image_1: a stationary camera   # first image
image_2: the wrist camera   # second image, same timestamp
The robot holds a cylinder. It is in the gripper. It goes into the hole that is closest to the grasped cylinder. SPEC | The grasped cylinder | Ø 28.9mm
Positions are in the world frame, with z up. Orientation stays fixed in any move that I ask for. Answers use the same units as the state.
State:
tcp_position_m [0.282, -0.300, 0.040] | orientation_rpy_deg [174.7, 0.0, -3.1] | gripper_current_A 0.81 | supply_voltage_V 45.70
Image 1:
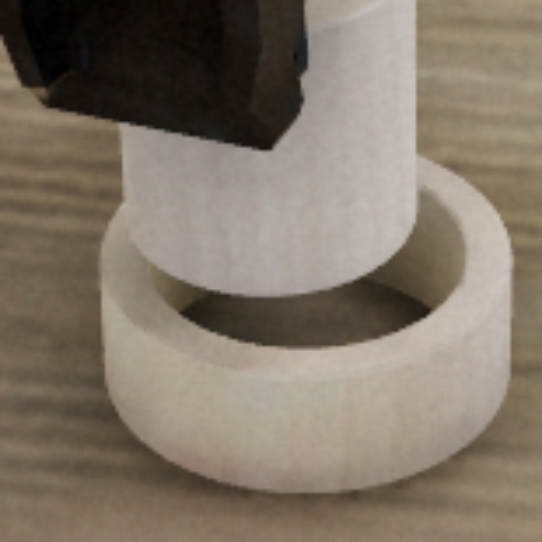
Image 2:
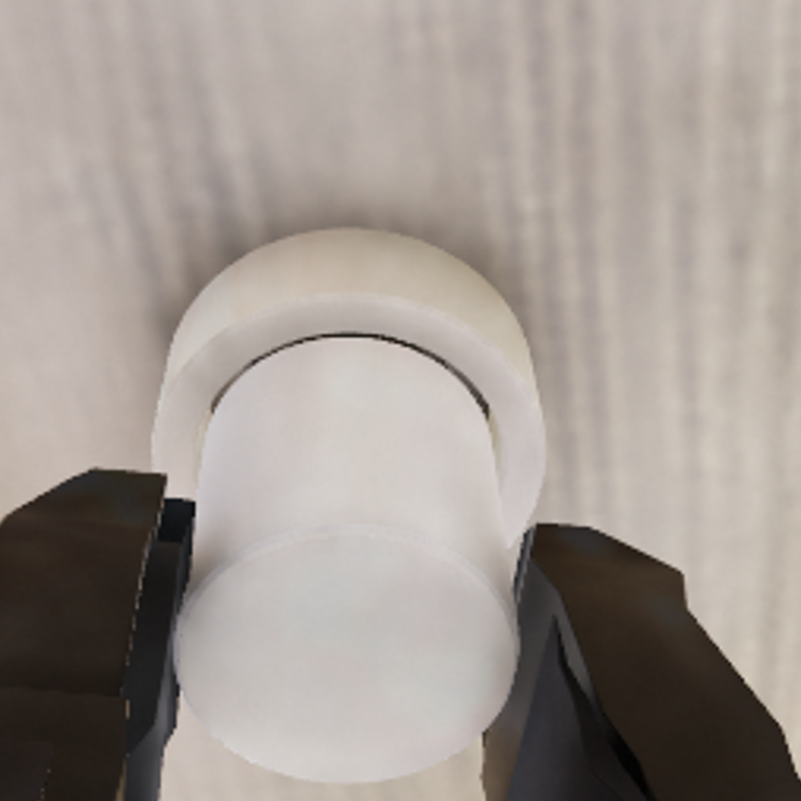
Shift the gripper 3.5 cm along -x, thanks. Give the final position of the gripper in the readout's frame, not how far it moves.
[0.247, -0.300, 0.040]

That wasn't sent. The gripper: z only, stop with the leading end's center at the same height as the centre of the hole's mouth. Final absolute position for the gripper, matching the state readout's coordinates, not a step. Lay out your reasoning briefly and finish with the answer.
Now at [0.282, -0.300, 0.040]
Move by [0.000, 0.000, -0.004]
x: 0.282 + 0.000 = 0.282
y: -0.300 + 0.000 = -0.300
z: 0.040 - 0.004 = 0.036
Final answer: [0.282, -0.300, 0.036]
